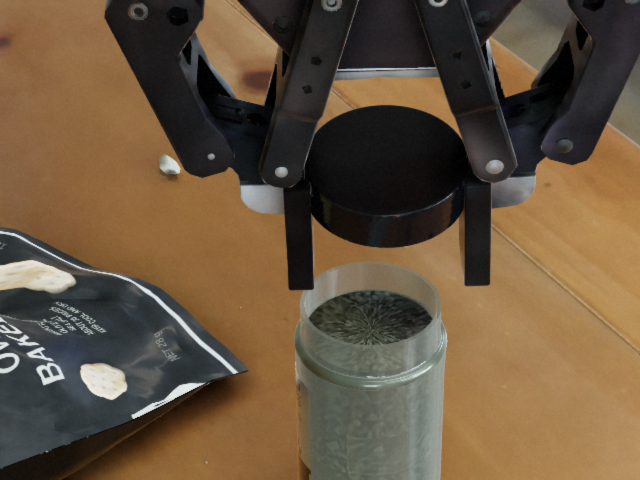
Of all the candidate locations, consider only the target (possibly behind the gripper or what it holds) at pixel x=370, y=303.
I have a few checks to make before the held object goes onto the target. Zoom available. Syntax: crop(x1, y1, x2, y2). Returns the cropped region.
crop(200, 130, 500, 430)
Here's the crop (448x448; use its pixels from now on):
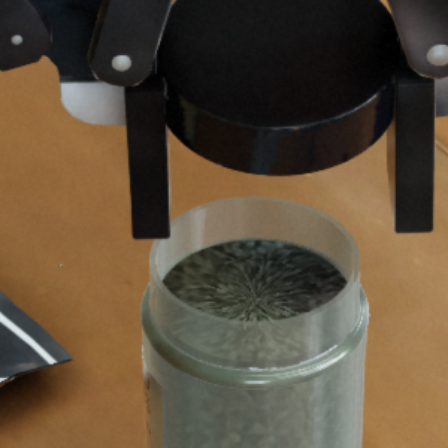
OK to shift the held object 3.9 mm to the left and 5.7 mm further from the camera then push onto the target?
No. That move goes the wrong way. Swing the held object's rear end 9° further from the camera, pivoting on its lower end. Move the held object 3.9 mm to the left and 5.7 mm nearer to the camera. Then push it straight on.
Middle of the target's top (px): (255, 258)
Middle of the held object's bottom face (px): (277, 90)
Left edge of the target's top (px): (148, 257)
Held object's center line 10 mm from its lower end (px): (278, 51)
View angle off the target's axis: 52°
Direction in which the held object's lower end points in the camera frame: [0.02, 0.71, 0.71]
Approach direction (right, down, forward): [0.01, 0.81, 0.58]
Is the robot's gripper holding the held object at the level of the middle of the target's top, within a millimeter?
No
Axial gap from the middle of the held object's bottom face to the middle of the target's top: 34.6 mm
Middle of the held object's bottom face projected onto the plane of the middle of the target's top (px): (276, 240)
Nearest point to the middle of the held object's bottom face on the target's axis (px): (256, 108)
